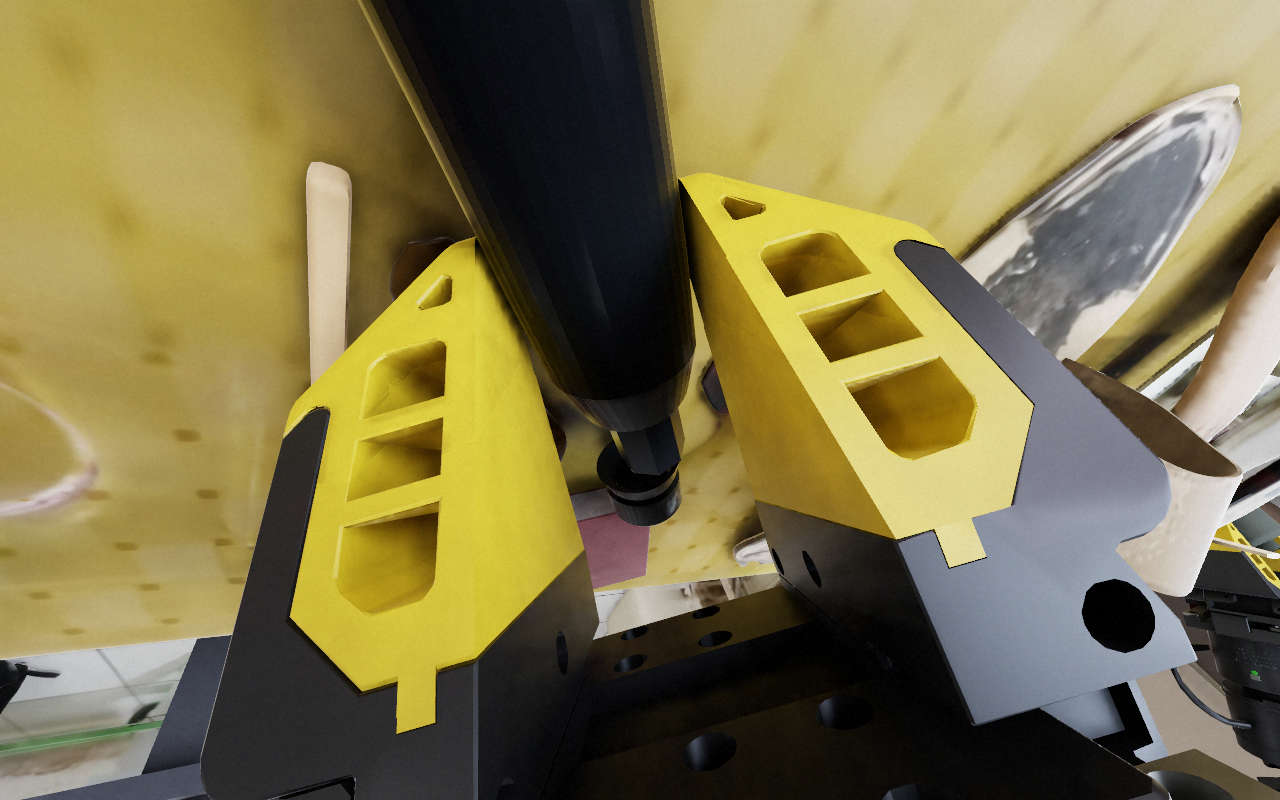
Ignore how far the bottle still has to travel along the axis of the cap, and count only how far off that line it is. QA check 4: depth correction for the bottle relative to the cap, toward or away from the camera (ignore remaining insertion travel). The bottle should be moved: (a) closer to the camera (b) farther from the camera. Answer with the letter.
b
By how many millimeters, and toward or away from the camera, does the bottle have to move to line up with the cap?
4.5 mm away from the camera.
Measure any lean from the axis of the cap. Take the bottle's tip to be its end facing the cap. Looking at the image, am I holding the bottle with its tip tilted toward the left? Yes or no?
No
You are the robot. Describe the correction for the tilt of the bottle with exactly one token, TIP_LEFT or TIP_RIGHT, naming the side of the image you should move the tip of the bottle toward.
TIP_LEFT
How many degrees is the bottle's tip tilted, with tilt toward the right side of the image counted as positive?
4°
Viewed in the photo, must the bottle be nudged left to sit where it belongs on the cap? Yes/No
Yes
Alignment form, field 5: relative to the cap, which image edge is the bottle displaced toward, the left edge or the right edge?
Right edge
